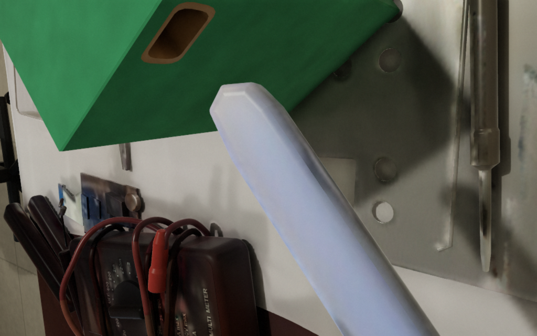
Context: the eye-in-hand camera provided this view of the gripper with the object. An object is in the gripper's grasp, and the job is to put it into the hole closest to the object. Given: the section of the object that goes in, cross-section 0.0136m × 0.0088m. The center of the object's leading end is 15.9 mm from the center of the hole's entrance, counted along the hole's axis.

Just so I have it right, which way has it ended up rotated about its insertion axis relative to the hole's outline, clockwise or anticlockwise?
Clockwise
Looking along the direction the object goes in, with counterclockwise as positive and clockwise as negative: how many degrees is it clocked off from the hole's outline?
-12°
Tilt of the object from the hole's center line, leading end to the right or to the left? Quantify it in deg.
Left, 1°
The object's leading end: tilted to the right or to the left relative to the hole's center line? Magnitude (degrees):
Left, 1°
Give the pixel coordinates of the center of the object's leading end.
[225, 88]
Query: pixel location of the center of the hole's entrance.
[178, 35]
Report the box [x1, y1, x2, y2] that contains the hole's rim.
[148, 8, 208, 58]
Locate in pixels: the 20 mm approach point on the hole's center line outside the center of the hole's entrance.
[226, 111]
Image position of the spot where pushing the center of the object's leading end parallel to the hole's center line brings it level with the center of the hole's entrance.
[187, 29]
